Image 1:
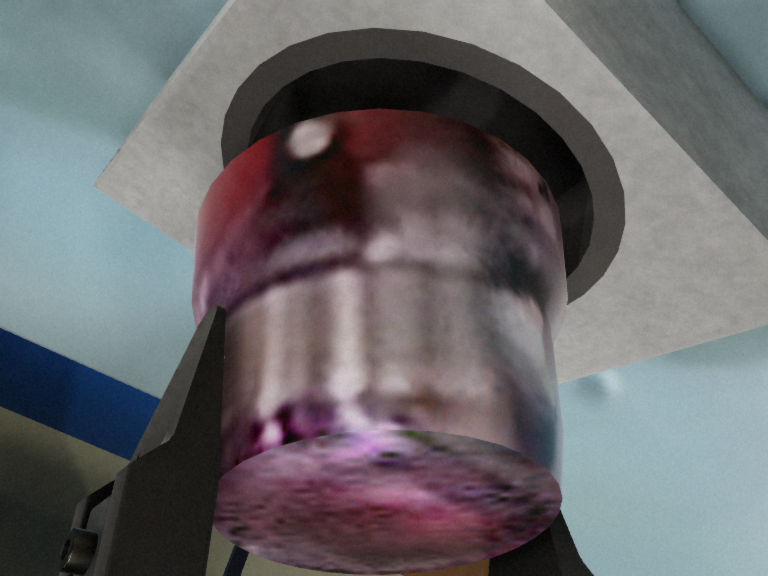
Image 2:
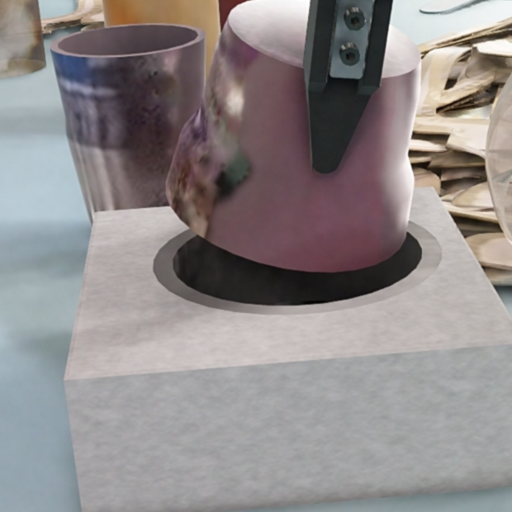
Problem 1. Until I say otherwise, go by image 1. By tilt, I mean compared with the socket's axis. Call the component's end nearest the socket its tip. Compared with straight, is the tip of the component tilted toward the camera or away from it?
The tip is tilted 7.1° away from the camera.
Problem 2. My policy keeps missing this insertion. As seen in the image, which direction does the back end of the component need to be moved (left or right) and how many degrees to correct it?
Left, 15.3 degrees
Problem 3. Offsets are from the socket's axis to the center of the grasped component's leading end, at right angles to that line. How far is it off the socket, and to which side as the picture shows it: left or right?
3.7 mm to the left
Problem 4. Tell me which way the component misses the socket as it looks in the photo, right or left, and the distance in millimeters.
Left, 3.7 millimeters
